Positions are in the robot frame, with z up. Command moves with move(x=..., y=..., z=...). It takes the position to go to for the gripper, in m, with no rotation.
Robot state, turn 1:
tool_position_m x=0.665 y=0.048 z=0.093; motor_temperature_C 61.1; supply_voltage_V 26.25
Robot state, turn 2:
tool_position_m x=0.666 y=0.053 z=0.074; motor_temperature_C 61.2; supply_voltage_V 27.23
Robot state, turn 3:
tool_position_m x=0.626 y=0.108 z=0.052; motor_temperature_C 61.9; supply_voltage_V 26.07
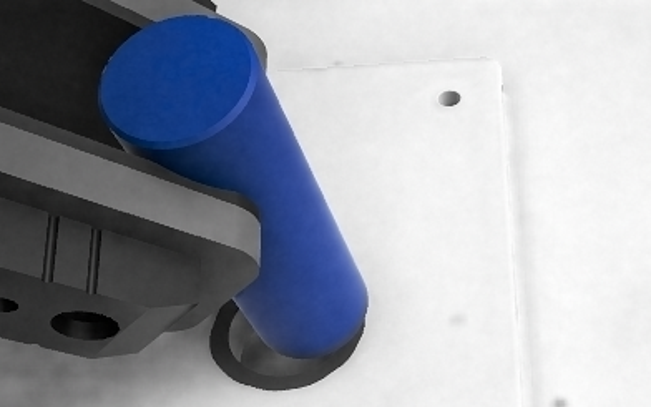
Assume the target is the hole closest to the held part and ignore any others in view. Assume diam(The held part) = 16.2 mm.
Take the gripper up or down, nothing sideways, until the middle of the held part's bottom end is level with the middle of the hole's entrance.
move(x=0.626, y=0.108, z=0.048)

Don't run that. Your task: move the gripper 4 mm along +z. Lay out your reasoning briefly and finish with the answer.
Now at x=0.626 y=0.108 z=0.052
Move by x=0.000 y=0.000 z=0.004
x: 0.626 + 0.000 = 0.626
y: 0.108 + 0.000 = 0.108
z: 0.052 + 0.004 = 0.056
So: move(x=0.626, y=0.108, z=0.056)
